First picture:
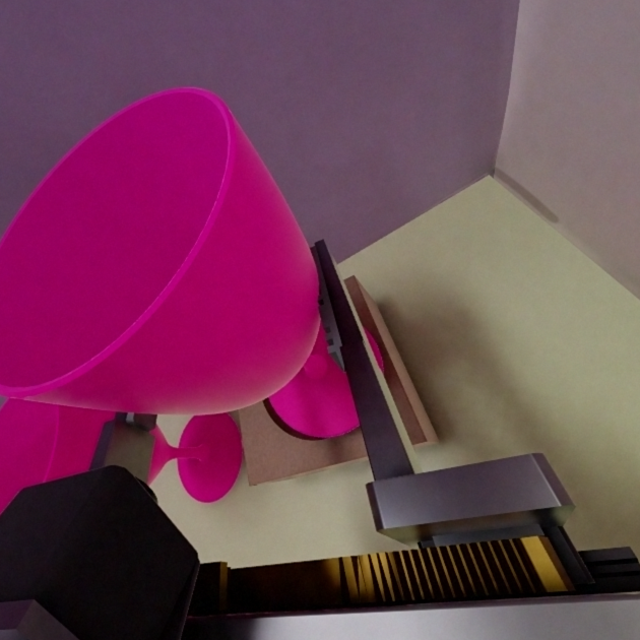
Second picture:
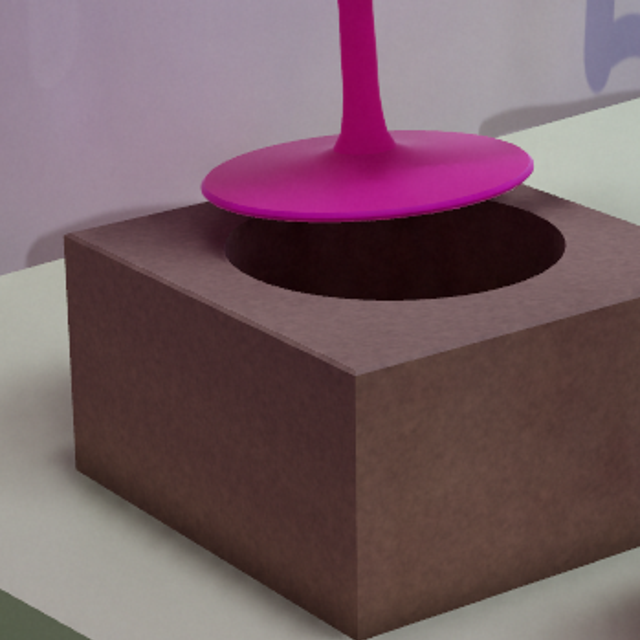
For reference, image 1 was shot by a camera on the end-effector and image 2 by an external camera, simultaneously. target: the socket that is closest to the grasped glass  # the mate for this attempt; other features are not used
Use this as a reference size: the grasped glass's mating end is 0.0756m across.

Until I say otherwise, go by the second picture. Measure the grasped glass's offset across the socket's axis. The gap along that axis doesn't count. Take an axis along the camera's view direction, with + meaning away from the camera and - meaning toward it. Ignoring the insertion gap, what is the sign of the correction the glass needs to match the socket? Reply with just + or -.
-
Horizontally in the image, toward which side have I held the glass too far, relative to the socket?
The left.
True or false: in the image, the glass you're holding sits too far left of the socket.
True
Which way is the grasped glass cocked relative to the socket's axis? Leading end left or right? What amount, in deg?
Right, 3.1 degrees
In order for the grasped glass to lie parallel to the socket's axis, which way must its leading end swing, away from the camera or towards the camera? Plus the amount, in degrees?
Away, 2.9 degrees
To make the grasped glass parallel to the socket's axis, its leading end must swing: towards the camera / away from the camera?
Away
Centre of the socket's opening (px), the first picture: [308, 375]
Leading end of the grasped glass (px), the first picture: [319, 369]
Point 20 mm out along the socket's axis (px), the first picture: [295, 370]
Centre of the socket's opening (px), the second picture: [394, 243]
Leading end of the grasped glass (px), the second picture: [366, 178]
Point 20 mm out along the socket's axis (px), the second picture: [393, 157]
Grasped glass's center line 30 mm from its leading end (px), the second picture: [358, 48]
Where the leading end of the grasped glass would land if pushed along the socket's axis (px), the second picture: [367, 227]
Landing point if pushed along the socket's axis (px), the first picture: [326, 372]
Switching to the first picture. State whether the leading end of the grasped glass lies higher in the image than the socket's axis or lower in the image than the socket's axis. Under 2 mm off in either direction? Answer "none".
Higher
